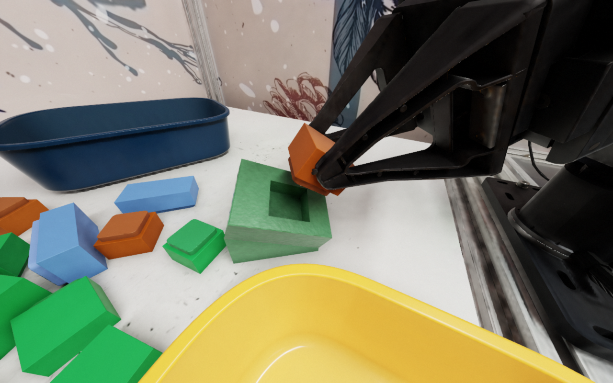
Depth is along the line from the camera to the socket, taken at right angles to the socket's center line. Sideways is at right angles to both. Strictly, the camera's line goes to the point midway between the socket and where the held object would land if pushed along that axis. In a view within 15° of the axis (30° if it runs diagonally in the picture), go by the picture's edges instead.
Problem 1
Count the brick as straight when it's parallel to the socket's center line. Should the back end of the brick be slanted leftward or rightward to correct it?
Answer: It should be slanted leftward.

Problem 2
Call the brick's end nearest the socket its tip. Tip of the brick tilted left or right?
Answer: Left

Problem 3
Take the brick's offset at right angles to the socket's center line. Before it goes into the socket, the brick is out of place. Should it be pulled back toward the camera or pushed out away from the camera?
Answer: Pushed out

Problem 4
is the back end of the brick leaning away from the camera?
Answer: yes
